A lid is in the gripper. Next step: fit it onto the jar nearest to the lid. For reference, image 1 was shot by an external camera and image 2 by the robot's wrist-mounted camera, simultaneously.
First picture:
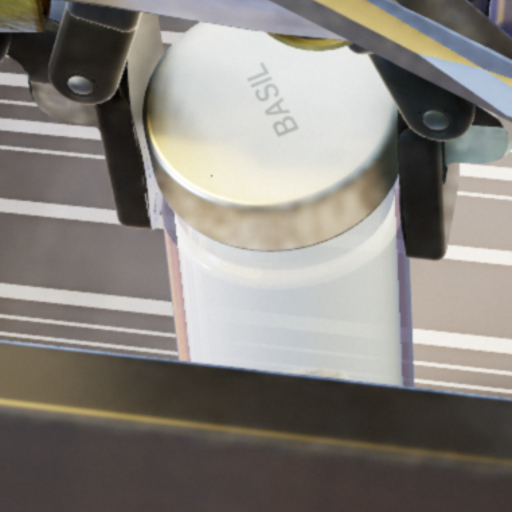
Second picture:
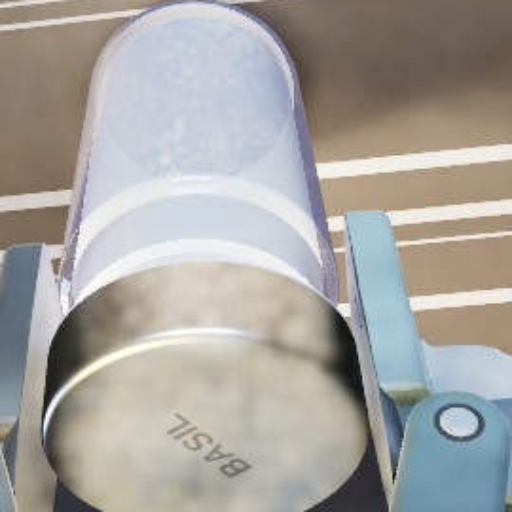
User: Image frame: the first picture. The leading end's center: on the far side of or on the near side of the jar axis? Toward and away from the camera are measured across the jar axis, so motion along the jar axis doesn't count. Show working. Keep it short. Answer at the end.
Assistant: The first picture: leading end at (278, 146), jar at (283, 190)
The second picture: leading end at (202, 365), jar at (198, 303)
Let g be the gap along the axis, d the offset away from the first picture's camera, and s the offset to the right in the first picture
s ≈ -0.2 mm
In the first picture it looks 7.8 mm out along the axis: 0.71 g + 0.7 d = 7.8
In the second picture it looks 9.0 mm out along the axis: 0.59 g - 0.76 d - 0.28 s = 9.0
Solving: g = 12.8 mm, d = -1.8 mm
Answer: near side
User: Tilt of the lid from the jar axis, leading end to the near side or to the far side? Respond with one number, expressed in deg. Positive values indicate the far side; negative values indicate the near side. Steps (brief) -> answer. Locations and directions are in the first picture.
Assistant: Leading end at (278, 146)
10 mm back along its center line: (272, 112)
If it were straight, that would be at (275, 104)
The difference has a component of 7.4 px to the near side
At about 3.96 px/mm, that's 7.4 / 3.96 = 1.9 mm
Its tail end leans asin(1.9 / 10) = 11° that way, so its leading end points to the far side
Answer: 11
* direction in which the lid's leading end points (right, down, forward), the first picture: [0.14, 0.58, 0.80]
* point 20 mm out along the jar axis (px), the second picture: (199, 389)
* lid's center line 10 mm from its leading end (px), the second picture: (204, 422)
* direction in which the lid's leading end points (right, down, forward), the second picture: [0.01, -0.63, 0.78]
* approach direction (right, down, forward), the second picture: [0.02, -0.47, 0.88]
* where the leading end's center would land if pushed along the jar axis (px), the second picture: (200, 312)
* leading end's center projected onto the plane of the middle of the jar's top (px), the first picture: (282, 197)
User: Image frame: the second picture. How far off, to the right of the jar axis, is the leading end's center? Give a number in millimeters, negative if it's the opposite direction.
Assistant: 0.4
